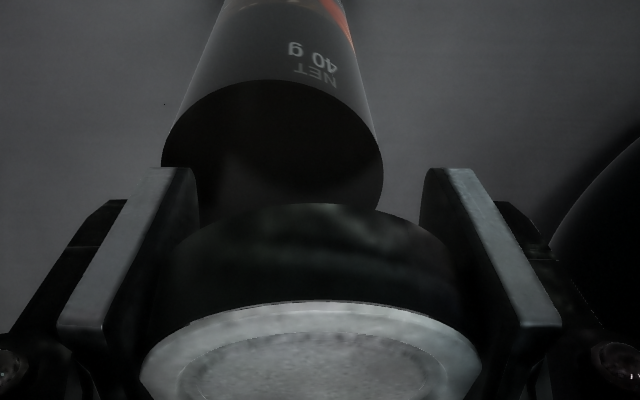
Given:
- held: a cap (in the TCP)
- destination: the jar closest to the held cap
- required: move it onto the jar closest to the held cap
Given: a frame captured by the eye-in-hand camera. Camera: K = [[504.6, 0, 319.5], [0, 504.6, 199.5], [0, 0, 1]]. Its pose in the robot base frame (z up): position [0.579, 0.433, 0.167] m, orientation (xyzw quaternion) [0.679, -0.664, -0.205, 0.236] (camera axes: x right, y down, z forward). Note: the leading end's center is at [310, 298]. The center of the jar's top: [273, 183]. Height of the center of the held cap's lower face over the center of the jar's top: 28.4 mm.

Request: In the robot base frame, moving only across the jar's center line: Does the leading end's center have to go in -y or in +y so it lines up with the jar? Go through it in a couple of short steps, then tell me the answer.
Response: Move right ≈ -6.1 mm, along [-0.02, -1.00, 0.00]
Move away from the camera ≈ 0.6 mm, along [-1.00, 0.02, 0.00]
y: -6.1 × -1.0 + 0.6 × 0.02 = 6.1 mm
Answer: +y
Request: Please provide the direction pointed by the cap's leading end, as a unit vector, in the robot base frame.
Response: [0.22, 0.01, -0.98]
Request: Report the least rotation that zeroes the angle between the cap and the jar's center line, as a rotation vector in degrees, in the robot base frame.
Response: [0, 13, 0]
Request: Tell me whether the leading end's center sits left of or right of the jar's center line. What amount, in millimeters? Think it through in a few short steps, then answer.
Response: Leading end at [310, 298], jar at [273, 183]
Gap along the axis ≈ 28.4 mm
Pushed straight on, it lands at [307, 181]
Its miss has a component of 33.4 px right
Scale that way ≈ 5.49 px/mm
Offset = 33.4 / 5.49 = 6.1 mm
Answer: right, 6.1 mm
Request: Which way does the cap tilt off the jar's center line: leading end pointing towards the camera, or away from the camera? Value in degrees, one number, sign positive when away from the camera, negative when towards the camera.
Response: -13
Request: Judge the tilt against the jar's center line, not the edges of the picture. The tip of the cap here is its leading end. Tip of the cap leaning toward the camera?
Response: Yes
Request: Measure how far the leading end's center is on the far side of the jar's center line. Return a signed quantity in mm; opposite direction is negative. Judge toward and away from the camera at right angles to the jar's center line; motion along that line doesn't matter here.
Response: -0.6
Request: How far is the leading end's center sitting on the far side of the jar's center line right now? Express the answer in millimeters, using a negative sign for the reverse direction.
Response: -0.6
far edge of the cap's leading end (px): [304, 359]
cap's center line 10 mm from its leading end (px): [311, 369]
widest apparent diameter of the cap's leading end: 301 px
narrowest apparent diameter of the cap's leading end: 156 px
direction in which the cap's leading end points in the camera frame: [-0.03, -0.76, 0.65]
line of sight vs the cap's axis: 60°
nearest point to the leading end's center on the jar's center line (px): [265, 301]
